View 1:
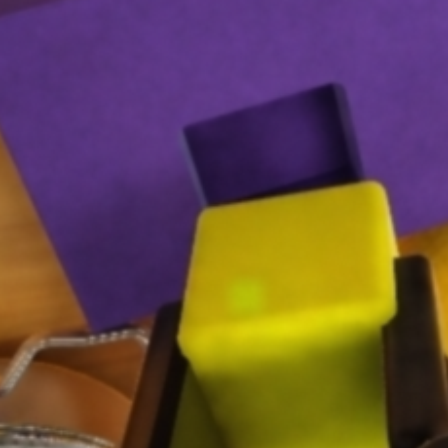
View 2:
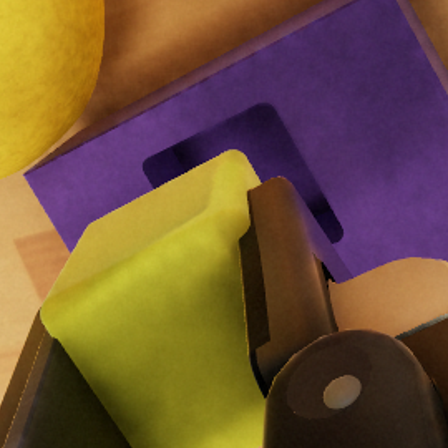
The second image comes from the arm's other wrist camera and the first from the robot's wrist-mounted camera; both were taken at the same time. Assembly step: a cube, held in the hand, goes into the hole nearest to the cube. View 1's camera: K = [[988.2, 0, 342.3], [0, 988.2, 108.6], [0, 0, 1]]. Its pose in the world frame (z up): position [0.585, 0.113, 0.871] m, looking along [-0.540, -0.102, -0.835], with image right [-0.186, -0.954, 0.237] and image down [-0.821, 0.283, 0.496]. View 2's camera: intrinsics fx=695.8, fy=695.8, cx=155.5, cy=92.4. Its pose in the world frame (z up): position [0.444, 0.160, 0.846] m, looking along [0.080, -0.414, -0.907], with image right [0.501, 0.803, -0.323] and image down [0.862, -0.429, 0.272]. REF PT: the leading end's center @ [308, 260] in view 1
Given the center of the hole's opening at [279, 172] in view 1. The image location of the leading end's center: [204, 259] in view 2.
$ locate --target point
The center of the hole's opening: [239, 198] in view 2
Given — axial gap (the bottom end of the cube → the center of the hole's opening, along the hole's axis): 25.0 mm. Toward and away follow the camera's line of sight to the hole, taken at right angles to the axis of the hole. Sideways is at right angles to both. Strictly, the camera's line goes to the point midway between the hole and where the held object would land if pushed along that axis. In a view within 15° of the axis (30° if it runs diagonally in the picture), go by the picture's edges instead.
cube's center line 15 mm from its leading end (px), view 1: [306, 326]
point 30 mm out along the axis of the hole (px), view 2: [197, 278]
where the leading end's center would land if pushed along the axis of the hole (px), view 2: [238, 196]
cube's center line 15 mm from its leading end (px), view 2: [198, 305]

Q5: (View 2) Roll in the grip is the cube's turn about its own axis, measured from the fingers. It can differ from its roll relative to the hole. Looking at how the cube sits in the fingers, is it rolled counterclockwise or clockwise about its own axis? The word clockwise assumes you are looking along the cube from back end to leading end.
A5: clockwise
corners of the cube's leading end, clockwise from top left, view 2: [83, 224], [238, 142], [328, 296], [172, 368]

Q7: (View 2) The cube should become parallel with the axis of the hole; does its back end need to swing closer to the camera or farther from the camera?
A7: farther
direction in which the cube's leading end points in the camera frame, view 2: [0.12, -0.19, 0.97]
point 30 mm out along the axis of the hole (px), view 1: [314, 277]
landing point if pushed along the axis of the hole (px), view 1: [279, 174]
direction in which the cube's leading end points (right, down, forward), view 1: [-0.02, -0.52, 0.85]
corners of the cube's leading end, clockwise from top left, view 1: [197, 204], [381, 173], [410, 312], [242, 337]

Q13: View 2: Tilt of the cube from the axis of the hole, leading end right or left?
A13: left
